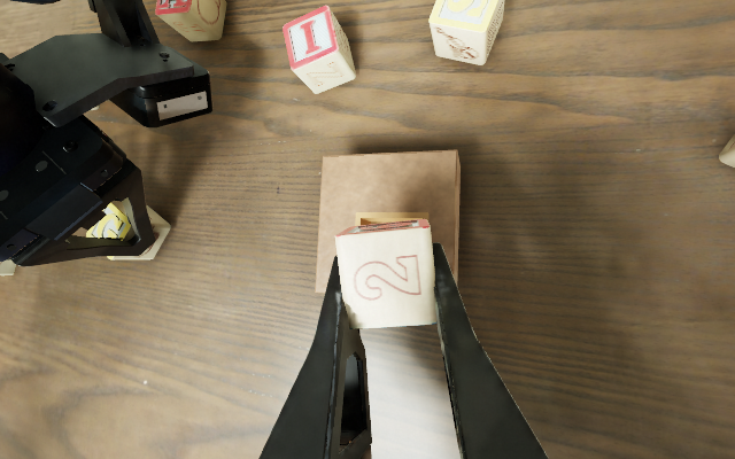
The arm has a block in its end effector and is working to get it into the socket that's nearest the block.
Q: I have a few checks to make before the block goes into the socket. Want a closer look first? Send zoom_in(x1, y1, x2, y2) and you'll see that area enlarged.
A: zoom_in(320, 170, 480, 330)
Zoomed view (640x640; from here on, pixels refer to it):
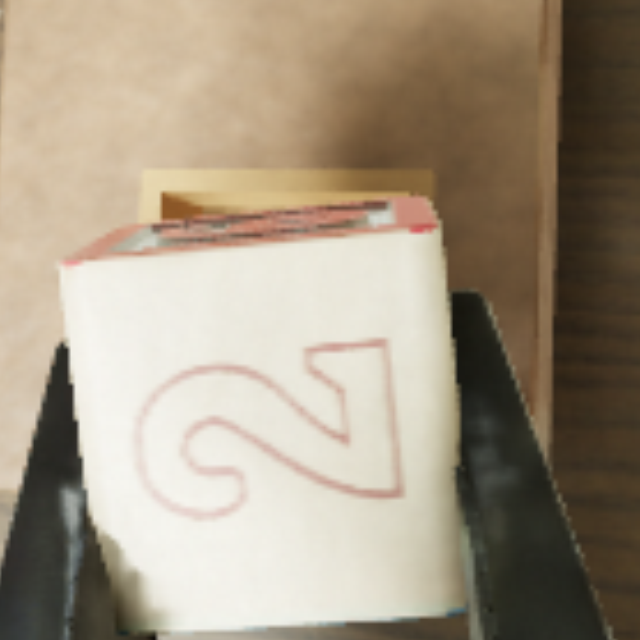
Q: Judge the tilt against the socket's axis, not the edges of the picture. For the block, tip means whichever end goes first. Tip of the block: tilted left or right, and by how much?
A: Left by 10°
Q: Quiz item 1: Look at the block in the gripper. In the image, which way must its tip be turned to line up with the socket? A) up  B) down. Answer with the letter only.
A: B
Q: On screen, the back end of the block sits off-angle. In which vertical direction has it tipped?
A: Down
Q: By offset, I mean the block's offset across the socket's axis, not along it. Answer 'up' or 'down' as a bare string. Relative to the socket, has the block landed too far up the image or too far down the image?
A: down
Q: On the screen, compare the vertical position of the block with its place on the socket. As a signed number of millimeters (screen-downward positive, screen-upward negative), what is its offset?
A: +5.2 mm
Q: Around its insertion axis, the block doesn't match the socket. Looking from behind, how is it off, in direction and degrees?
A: Counter-clockwise by 7°
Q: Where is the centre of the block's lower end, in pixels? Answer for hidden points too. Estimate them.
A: [287, 362]
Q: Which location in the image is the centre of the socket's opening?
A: [277, 321]
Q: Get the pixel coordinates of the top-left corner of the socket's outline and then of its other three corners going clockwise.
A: [161, 190], [411, 193], [402, 461], [148, 444]
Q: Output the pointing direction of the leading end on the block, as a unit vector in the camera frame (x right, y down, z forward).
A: [0.13, -0.11, 0.99]
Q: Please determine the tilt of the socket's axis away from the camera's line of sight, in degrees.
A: 14 degrees
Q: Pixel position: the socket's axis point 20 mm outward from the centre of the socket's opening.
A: [234, 315]
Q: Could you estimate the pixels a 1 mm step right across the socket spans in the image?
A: 8.0
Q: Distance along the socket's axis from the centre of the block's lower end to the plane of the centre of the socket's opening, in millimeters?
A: Hard to tell when looking along the axis: about 30 to 48 mm. A look from the side would settle it.
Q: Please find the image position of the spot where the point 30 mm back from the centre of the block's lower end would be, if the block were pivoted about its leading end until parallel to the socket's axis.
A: [197, 360]
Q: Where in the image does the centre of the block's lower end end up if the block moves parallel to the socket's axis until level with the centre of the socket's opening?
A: [350, 363]
